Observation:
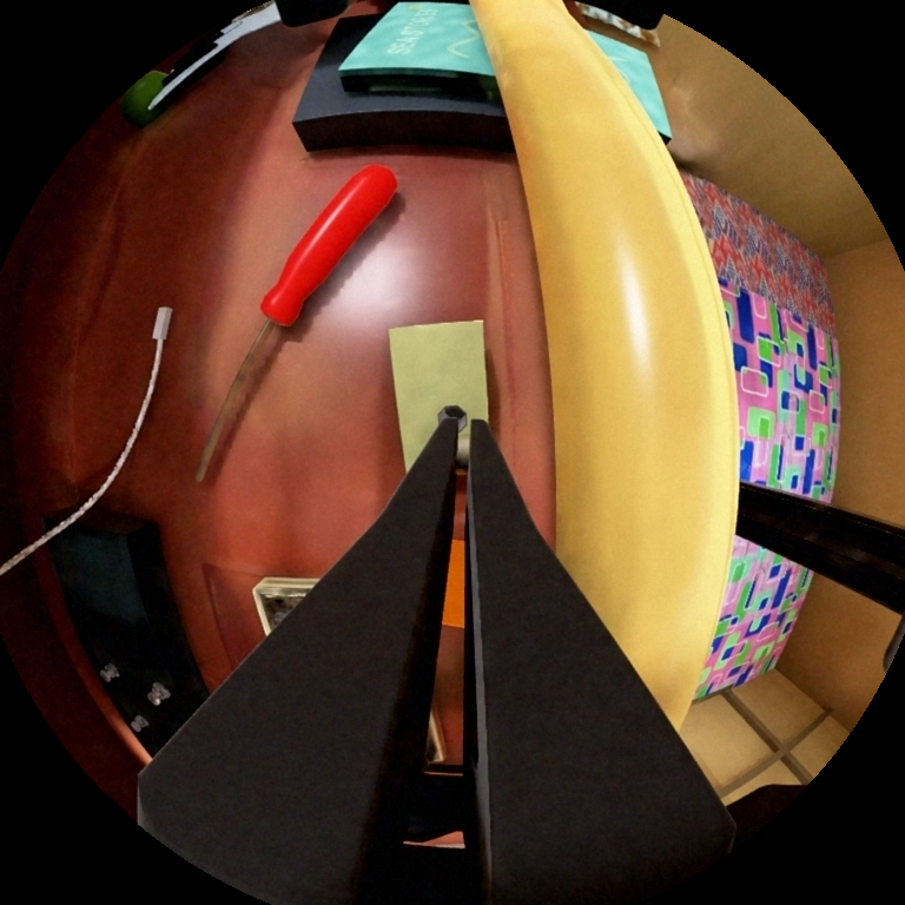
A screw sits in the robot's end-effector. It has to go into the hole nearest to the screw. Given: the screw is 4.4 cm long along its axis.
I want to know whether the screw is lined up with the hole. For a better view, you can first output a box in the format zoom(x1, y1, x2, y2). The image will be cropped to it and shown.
zoom(410, 360, 570, 520)
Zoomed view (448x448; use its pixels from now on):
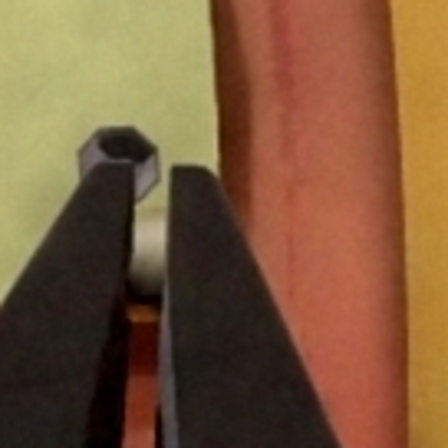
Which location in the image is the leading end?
[153, 240]
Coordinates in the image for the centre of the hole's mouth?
[118, 166]
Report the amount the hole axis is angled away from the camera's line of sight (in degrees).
18°
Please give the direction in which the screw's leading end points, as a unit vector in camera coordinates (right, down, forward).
[0.05, -0.11, 0.99]
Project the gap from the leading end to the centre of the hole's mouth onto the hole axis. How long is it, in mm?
19.0 mm
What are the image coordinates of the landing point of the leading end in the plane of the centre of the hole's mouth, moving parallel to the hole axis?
[161, 185]
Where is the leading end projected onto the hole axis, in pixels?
[103, 218]
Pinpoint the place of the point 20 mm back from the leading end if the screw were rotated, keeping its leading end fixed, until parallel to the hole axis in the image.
[141, 323]
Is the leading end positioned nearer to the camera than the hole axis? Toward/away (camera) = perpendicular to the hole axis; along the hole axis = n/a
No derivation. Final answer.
No
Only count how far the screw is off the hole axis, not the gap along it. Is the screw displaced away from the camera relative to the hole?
Yes
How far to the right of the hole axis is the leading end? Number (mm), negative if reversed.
5.9
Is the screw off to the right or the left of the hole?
It's off to the right.
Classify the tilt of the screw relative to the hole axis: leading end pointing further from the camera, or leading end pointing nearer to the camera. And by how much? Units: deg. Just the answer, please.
Further, 17°
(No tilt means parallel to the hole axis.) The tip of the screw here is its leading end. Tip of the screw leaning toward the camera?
No
